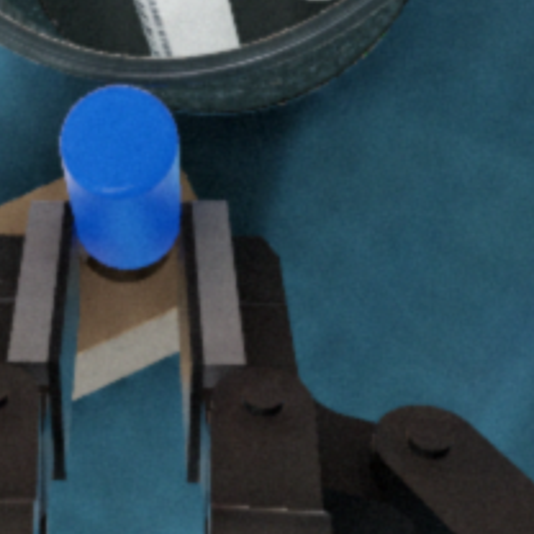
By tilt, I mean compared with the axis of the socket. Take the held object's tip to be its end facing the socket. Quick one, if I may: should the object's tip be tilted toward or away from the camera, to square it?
Toward
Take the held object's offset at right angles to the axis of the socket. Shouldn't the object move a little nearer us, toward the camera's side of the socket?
No
